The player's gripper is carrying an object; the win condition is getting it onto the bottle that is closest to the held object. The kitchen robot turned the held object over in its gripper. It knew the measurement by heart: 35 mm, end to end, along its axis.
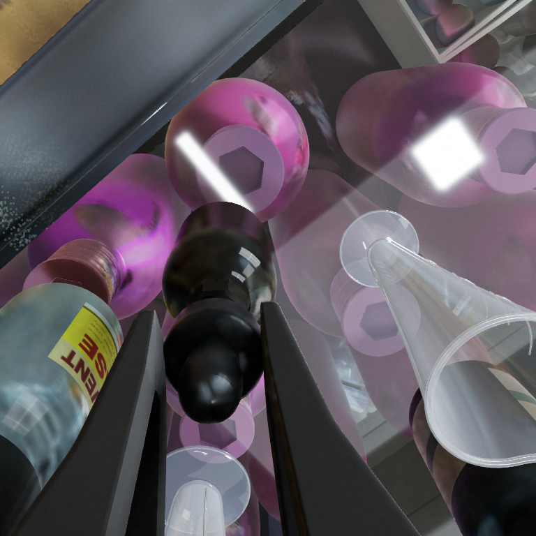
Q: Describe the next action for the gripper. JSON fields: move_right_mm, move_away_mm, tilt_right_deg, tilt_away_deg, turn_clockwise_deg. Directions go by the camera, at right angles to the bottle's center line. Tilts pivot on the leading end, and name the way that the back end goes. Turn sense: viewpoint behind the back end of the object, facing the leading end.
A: {"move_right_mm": 0.0, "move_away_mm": 1.6, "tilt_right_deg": 1, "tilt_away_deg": 9, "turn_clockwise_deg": 0}

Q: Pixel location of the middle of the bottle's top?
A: (217, 318)

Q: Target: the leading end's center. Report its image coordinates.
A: (215, 343)

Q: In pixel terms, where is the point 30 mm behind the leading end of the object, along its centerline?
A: (209, 392)

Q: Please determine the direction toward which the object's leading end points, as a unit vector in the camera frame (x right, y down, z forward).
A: [-0.06, -0.16, 0.99]

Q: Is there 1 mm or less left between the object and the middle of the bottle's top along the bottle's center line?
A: no

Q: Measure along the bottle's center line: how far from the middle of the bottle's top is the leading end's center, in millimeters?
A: 18.3 mm

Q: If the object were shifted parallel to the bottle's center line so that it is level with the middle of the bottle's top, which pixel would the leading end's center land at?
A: (217, 313)
